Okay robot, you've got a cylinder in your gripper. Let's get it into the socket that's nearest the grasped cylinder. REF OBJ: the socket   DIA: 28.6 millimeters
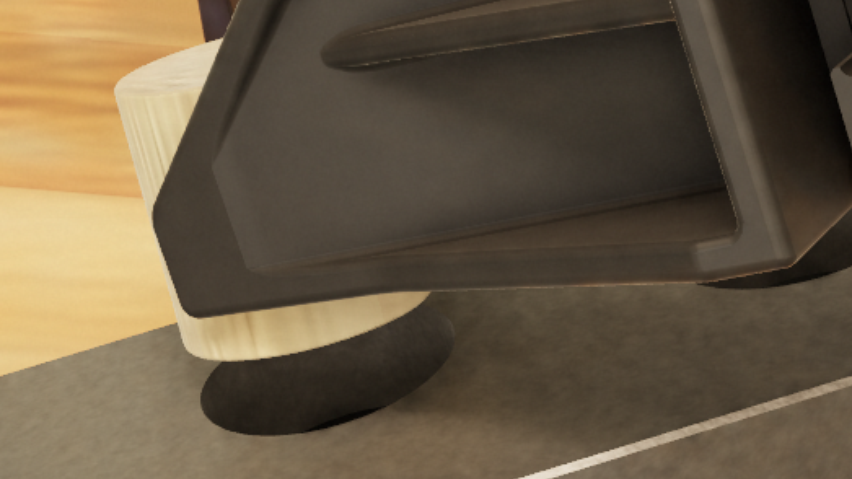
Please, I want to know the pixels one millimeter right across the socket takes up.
9.3
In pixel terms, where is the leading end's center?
[310, 315]
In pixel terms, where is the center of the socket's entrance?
[327, 365]
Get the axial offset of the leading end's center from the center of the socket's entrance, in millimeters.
5.4 mm
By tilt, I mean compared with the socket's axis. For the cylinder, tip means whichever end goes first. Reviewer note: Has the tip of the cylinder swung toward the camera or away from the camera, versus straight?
The tip has swung 9.9° toward the camera.
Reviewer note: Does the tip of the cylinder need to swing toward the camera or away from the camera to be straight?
The tip needs to swing 9.9° away from the camera.
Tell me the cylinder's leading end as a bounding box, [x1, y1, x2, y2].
[185, 271, 434, 362]
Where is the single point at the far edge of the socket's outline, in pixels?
[310, 313]
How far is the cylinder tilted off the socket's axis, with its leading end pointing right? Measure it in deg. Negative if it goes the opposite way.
-2.6
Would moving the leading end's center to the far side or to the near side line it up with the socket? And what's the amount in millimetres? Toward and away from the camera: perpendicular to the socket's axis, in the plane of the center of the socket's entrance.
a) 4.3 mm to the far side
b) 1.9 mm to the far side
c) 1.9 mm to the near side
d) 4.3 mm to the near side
c
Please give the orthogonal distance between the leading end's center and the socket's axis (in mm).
1.9 mm
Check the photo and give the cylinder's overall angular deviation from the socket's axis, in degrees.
10.3°
